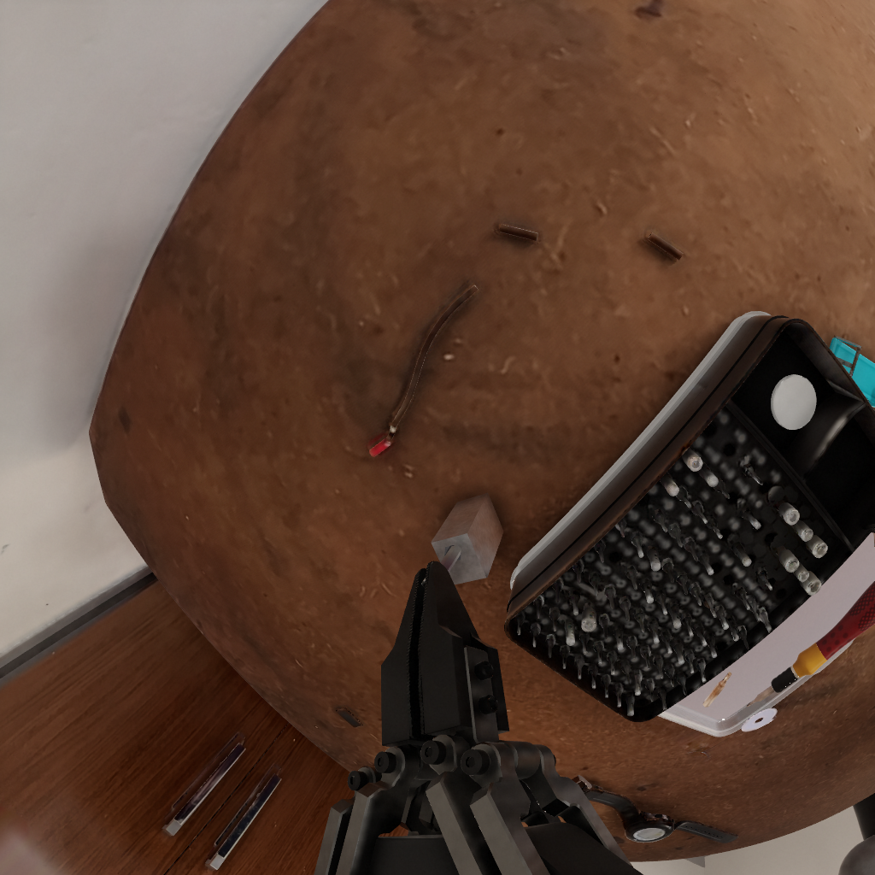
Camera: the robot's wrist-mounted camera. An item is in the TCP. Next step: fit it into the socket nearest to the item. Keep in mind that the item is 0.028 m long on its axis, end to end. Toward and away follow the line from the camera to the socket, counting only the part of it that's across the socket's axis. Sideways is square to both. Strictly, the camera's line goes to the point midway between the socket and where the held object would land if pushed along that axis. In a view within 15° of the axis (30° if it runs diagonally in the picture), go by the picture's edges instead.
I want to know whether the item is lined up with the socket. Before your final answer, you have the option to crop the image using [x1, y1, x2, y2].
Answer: [400, 490, 500, 590]
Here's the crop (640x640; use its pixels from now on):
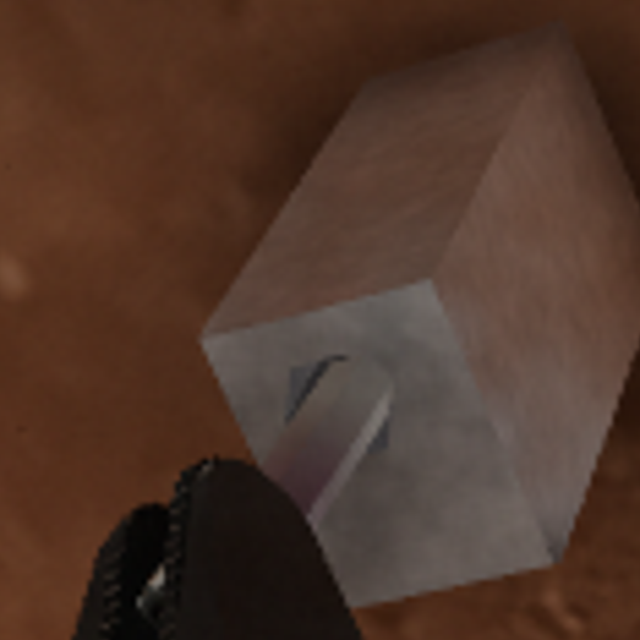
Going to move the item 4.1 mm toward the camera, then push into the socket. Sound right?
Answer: No. That move goes the wrong way. Tilt the item's tail end 3° right, pivoting on its leading end. Shift the item 4.1 mm away from the camera. Then slide it straight in.
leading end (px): (360, 387)
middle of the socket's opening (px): (338, 409)
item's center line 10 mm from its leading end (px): (307, 466)
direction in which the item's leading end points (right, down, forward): [0.34, -0.23, 0.91]
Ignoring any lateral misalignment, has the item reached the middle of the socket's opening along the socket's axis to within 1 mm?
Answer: no
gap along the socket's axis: 2.9 mm
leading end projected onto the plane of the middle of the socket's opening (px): (372, 364)
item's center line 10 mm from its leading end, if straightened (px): (316, 470)
